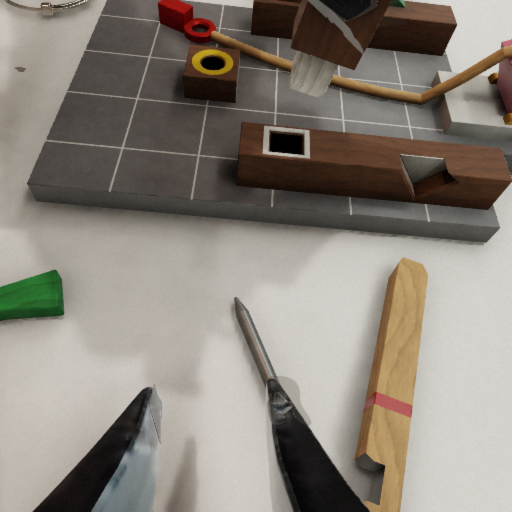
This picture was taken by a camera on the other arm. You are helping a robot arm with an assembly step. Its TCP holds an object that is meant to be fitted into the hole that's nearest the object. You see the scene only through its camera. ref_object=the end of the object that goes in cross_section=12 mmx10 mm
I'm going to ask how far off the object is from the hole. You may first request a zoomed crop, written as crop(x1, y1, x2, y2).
crop(180, 0, 430, 250)
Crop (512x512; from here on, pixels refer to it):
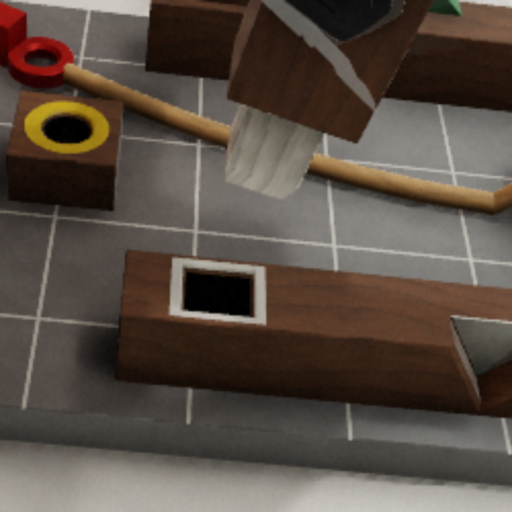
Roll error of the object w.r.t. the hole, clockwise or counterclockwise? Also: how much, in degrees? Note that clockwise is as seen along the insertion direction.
Clockwise, 4.5 degrees
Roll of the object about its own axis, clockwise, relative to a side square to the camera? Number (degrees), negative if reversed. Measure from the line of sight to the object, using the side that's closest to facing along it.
-10.8
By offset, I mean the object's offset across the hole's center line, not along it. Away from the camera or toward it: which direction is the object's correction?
Away from the camera.
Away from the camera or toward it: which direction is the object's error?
Toward the camera.
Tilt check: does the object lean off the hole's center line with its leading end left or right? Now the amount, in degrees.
Left, 10.7 degrees
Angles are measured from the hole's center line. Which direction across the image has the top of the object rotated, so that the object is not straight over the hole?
Right
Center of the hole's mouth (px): (218, 290)
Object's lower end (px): (255, 175)
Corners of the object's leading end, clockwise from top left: (227, 149), (287, 169), (284, 202), (222, 182)
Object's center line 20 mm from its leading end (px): (306, 61)
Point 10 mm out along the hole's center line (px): (226, 248)
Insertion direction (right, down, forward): [-0.09, 0.54, 0.84]
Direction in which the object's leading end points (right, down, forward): [-0.27, 0.50, 0.82]
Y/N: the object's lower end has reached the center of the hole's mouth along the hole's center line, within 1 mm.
No
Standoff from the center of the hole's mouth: 0.0277 m
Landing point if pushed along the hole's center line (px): (229, 303)
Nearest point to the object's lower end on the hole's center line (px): (242, 162)
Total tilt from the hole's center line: 10.7 degrees
